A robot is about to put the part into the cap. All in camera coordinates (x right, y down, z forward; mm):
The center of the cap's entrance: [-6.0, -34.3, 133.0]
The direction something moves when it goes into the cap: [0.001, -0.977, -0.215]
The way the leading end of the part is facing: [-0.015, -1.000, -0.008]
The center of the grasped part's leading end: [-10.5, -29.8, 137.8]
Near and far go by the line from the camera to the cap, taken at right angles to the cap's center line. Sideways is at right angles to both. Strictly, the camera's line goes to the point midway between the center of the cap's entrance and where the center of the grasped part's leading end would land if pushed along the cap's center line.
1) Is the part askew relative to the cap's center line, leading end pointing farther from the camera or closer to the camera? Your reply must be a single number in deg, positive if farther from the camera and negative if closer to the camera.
12
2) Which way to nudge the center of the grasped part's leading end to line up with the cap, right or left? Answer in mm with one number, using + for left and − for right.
-4.3
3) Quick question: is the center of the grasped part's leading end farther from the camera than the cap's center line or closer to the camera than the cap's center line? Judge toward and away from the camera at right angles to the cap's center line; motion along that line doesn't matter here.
farther
